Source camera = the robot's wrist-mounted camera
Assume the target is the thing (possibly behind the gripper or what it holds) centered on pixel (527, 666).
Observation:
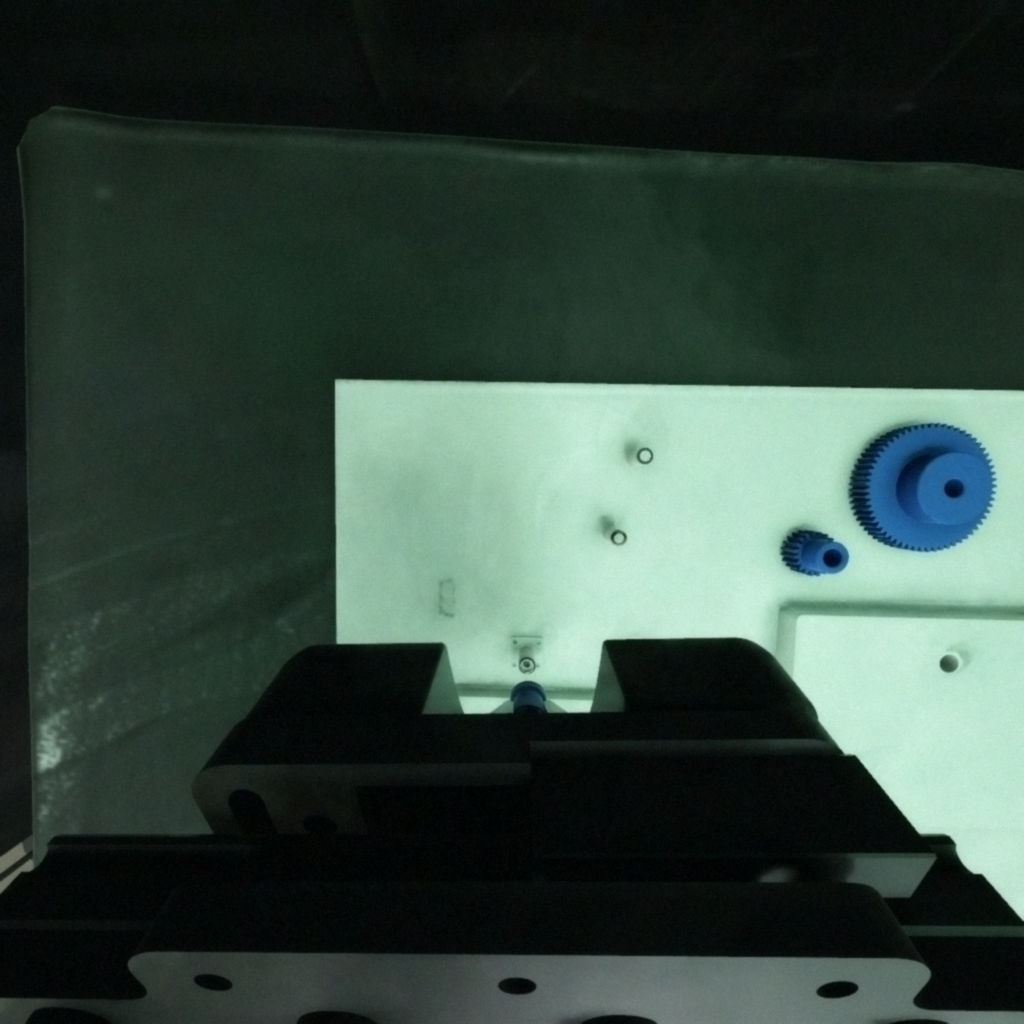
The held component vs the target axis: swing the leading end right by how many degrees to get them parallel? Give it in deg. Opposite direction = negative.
-1
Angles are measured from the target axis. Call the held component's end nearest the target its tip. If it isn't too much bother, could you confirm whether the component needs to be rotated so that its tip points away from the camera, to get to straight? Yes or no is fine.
Yes
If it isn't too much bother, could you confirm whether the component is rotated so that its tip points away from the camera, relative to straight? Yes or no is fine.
No
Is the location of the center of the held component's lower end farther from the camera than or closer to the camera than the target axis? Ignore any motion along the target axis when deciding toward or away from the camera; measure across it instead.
closer
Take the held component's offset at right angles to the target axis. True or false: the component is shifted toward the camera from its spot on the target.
True
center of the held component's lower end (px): (528, 696)
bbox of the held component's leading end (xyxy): [510, 680, 546, 713]
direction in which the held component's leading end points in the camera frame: [0.03, -0.15, 0.99]
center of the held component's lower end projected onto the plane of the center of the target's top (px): (526, 658)
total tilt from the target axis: 5°
